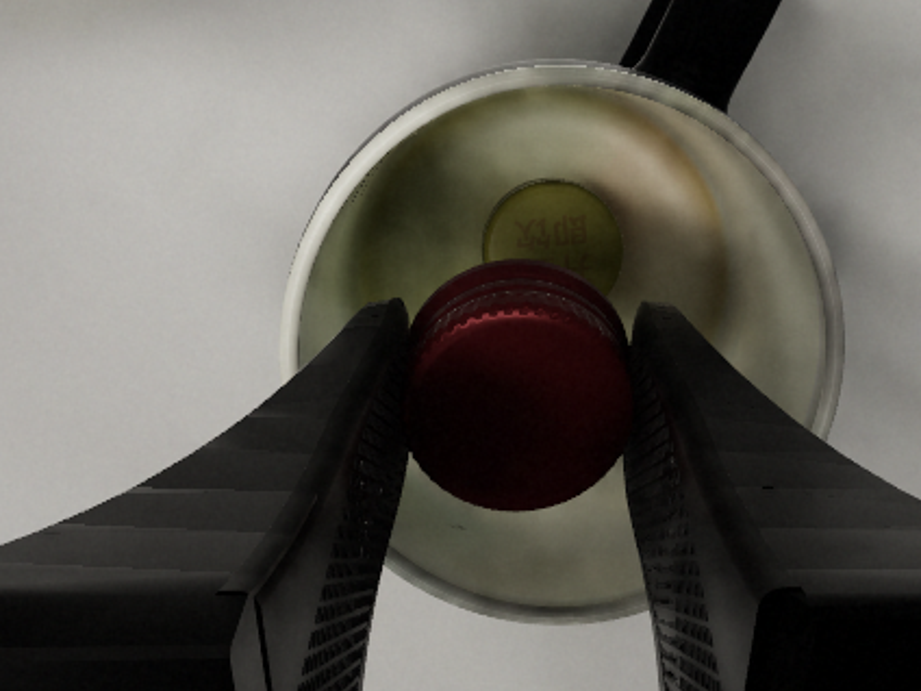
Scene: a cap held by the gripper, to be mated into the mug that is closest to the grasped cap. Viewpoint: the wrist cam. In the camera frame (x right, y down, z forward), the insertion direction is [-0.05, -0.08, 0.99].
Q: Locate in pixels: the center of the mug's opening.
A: (567, 353)

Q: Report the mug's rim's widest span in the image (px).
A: 535

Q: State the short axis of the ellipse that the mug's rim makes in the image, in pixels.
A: 523

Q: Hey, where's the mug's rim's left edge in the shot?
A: (295, 356)

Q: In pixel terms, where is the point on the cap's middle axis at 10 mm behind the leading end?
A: (518, 402)

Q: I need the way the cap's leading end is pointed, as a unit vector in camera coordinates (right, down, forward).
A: [-0.06, -0.32, 0.95]

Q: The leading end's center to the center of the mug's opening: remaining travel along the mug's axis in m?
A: Unclear from nearly end-on: roughly 0.0000 to 0.0090 m. A side view would help.

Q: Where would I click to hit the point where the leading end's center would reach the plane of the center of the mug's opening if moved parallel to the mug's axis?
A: (517, 354)

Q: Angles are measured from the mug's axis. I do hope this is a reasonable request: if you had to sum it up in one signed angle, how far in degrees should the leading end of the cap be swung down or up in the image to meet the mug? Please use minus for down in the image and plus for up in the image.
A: -14°

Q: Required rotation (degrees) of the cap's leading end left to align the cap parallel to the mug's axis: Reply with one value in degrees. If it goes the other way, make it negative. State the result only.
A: 0
